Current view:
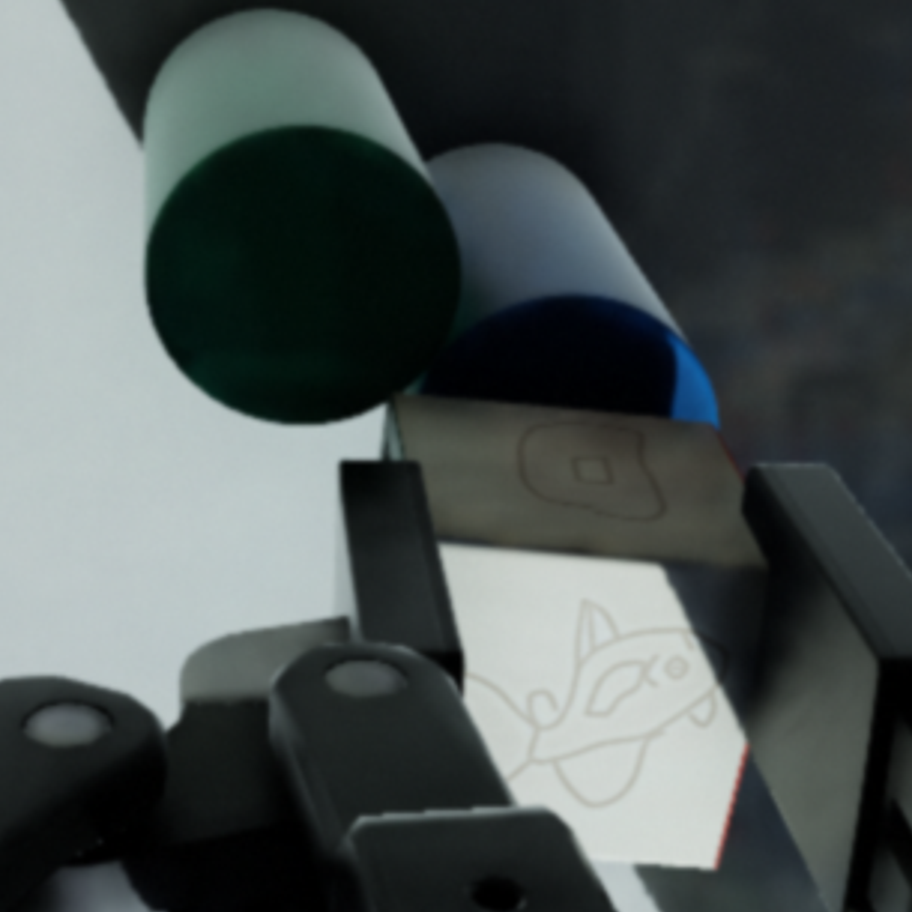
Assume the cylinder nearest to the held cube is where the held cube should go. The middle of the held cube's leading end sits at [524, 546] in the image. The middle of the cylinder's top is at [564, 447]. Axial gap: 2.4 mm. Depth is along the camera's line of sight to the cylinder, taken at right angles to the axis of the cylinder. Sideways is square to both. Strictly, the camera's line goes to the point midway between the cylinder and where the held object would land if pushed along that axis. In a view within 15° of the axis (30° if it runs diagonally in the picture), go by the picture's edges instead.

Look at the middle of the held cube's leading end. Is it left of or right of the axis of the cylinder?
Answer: Left
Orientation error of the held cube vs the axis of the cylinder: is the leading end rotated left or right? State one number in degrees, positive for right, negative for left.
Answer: +2
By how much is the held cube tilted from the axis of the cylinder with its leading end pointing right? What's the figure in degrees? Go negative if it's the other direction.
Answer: +2
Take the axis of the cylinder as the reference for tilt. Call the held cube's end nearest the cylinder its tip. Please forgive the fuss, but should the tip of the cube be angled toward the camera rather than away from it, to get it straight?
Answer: No
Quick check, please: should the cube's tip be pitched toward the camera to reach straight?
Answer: No
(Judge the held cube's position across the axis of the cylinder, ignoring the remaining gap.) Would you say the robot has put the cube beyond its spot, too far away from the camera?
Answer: Yes
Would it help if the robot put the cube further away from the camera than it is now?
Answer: No
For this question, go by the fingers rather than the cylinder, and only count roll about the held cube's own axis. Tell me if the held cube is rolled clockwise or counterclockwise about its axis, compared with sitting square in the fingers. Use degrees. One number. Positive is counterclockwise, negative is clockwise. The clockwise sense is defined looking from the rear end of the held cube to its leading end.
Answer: -5
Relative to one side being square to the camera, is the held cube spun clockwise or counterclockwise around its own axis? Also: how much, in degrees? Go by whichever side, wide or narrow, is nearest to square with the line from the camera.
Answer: Clockwise, 25 degrees
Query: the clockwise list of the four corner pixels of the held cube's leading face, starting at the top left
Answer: [388, 388], [713, 419], [649, 692], [345, 665]
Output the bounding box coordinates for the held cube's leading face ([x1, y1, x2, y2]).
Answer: [345, 388, 713, 692]
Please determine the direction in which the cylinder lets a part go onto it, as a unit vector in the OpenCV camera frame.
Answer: [-0.03, -0.39, 0.92]
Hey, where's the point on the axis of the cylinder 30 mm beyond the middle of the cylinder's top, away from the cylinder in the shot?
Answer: [626, 582]
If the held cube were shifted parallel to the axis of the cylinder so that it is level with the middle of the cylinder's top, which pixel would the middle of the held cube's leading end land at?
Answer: [520, 536]
